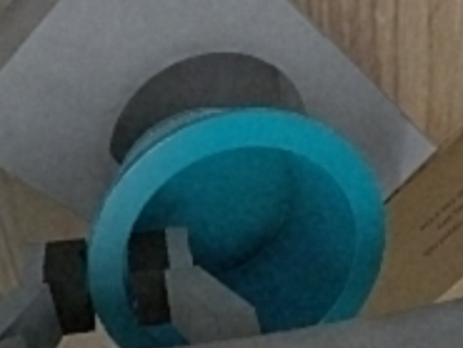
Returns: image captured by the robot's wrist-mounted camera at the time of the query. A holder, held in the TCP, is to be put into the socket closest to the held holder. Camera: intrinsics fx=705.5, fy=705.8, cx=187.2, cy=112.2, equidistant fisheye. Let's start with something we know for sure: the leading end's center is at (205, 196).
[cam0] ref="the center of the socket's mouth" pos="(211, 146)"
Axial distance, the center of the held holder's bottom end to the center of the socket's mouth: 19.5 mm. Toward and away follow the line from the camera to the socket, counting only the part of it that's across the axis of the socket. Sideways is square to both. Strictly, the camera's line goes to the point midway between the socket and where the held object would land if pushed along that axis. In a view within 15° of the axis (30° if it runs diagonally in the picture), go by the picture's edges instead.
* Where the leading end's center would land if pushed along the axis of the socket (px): (189, 161)
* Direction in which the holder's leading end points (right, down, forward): [-0.20, -0.26, 0.94]
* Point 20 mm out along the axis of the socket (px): (229, 181)
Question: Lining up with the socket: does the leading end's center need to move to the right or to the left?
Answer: Right
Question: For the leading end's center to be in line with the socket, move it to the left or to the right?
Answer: Right
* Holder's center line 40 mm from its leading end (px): (242, 257)
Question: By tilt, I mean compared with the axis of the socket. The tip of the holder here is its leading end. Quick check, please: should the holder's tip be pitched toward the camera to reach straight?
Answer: Yes
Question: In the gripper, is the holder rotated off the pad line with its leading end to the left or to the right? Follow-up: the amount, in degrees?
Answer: Left, 7°
